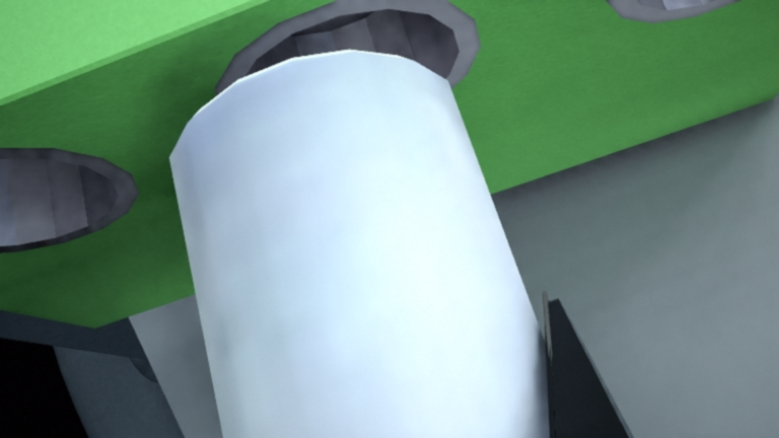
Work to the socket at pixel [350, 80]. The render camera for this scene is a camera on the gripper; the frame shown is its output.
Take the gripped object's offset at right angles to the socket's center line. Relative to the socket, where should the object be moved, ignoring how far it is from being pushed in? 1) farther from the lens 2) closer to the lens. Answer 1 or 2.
1
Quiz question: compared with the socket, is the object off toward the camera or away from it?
Toward it
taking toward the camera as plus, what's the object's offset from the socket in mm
+23.5 mm
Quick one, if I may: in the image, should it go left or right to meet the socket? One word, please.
right
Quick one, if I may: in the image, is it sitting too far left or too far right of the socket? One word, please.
left
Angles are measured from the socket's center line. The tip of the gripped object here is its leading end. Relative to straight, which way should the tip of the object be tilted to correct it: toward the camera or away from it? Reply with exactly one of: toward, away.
toward
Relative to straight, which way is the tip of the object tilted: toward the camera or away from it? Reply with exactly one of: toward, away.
away
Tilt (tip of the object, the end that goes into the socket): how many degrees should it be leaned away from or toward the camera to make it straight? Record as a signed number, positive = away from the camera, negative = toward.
-4°
